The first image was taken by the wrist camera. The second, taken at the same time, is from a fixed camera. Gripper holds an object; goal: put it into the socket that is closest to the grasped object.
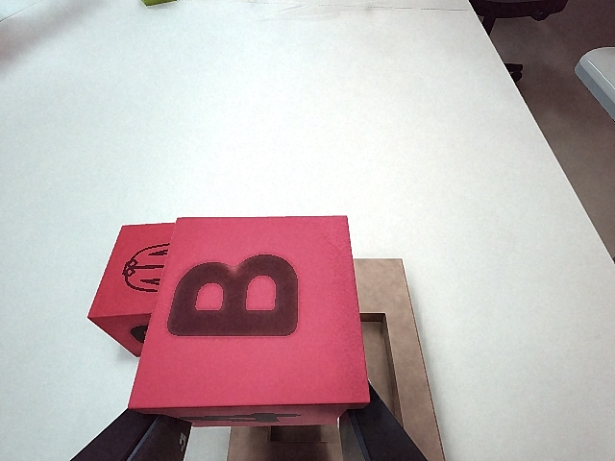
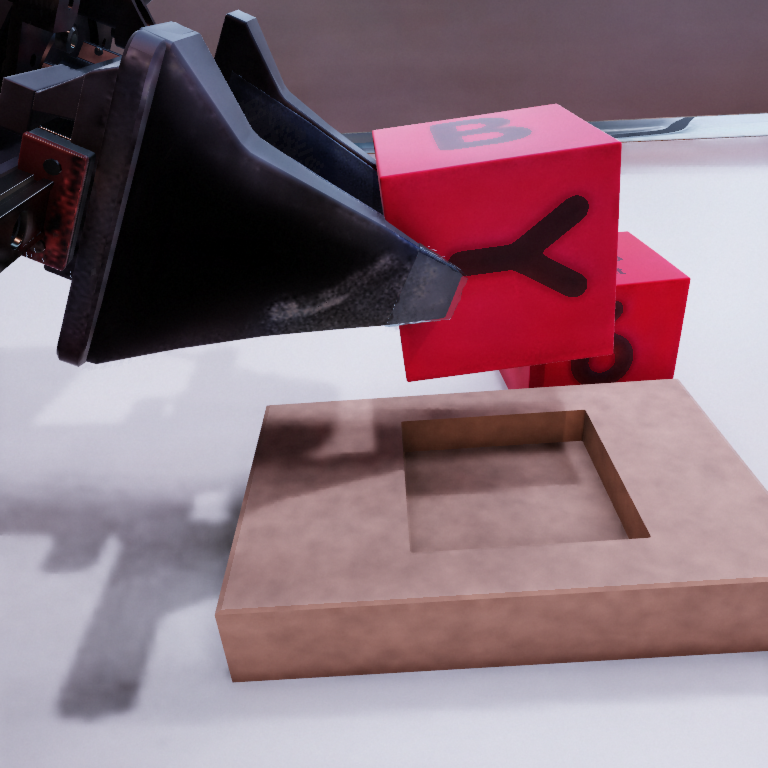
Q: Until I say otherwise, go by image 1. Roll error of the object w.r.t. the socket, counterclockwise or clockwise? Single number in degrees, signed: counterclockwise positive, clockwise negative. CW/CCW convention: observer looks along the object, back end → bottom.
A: +1.4
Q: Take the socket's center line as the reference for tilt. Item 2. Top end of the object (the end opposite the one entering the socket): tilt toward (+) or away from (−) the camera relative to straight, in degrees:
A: 3.7°
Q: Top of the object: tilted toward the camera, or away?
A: Toward
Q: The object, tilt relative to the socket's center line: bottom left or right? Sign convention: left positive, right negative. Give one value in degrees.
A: +0.7
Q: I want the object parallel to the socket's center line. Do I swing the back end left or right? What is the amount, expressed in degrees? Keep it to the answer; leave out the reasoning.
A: 0.7 degrees left
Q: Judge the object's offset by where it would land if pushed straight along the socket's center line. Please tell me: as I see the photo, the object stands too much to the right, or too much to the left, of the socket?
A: Too much to the left
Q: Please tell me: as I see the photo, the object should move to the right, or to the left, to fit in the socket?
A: To the right
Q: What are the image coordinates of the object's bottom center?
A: [272, 348]
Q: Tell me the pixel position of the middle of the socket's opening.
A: [333, 369]
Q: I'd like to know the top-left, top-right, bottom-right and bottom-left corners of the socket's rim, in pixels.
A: [275, 312], [385, 313], [405, 442], [267, 441]
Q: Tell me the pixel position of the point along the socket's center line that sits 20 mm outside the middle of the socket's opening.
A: [335, 355]
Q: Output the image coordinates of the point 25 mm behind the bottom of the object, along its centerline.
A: [266, 326]
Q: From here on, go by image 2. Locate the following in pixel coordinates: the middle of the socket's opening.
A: [509, 471]
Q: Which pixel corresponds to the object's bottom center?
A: [491, 324]
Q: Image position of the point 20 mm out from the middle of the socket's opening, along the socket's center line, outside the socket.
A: [511, 407]
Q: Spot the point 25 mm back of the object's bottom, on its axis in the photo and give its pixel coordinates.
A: [486, 236]
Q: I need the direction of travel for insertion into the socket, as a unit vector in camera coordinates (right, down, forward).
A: [0.07, 0.87, 0.49]
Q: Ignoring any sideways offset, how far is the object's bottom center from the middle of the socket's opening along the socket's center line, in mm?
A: 31.7 mm
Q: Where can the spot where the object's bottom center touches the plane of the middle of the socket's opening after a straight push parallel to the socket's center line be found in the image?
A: [489, 421]
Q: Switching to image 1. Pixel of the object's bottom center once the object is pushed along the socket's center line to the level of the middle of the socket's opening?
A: [278, 372]
